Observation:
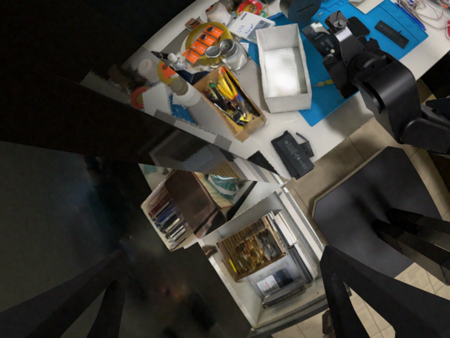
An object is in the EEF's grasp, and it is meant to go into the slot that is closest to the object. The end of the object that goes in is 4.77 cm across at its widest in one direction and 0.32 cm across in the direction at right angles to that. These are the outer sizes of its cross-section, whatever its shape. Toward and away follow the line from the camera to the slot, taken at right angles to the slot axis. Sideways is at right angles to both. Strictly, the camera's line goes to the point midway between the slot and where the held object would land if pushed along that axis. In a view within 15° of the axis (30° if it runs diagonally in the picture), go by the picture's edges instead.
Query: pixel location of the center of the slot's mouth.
(305, 8)
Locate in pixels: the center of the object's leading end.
(308, 25)
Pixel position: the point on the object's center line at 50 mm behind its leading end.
(322, 40)
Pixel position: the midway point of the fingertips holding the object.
(334, 53)
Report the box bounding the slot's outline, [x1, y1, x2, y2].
[296, 3, 313, 12]
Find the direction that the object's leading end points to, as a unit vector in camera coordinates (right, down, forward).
[-0.43, -0.87, 0.22]
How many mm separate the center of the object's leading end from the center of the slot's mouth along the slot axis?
Hard to tell from this far: roughly 0 to 54 mm. A closer look would settle it.
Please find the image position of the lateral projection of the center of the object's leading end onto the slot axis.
(317, 20)
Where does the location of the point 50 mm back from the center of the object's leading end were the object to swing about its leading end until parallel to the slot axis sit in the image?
(322, 40)
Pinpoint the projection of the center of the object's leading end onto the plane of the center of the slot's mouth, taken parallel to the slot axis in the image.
(296, 12)
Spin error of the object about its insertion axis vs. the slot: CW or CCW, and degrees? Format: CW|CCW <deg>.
CCW 8
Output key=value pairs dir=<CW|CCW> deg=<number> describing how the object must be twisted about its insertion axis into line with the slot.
dir=CW deg=8
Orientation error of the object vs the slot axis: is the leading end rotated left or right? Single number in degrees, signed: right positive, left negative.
0
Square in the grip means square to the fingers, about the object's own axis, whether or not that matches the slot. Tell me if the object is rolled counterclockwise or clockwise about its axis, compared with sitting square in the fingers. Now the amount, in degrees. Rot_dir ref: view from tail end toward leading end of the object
clockwise, 1 deg
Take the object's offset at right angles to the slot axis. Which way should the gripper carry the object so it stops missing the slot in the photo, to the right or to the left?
It should carry it to the right.
